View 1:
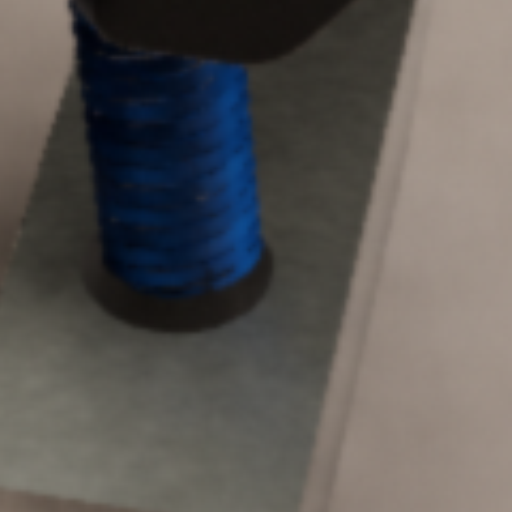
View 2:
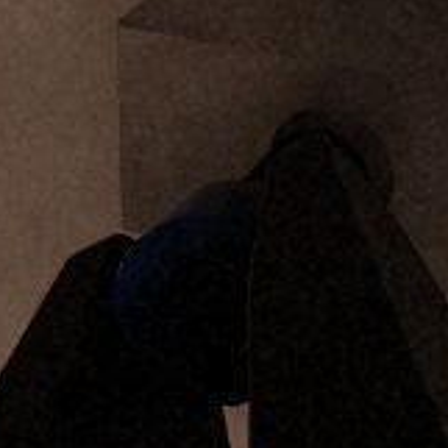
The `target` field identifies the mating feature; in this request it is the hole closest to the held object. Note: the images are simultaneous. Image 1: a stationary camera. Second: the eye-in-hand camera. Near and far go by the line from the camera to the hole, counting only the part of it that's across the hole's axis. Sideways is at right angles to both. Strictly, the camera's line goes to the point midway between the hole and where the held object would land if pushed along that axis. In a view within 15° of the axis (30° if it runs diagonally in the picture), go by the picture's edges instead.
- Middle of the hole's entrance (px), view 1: (176, 265)
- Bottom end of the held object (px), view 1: (182, 254)
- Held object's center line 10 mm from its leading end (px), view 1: (164, 94)
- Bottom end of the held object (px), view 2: (317, 179)
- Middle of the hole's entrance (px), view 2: (330, 168)
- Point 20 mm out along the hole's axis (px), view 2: (225, 299)
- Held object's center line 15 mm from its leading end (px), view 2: (262, 244)
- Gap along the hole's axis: 1.4 mm
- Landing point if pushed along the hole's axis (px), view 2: (323, 171)
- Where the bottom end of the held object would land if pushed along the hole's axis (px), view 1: (180, 273)
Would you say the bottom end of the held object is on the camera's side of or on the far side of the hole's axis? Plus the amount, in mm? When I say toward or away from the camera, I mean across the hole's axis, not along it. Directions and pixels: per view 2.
0.6 mm to the far side
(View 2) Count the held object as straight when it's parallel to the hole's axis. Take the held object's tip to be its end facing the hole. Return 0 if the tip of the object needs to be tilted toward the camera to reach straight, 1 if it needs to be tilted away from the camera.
0
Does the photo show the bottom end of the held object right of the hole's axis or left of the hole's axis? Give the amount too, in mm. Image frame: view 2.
0.3 mm left
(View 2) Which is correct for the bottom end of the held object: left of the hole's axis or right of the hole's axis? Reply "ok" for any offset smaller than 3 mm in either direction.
ok
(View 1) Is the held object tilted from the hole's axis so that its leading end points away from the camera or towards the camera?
Towards
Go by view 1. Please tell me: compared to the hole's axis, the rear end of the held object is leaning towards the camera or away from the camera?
Away
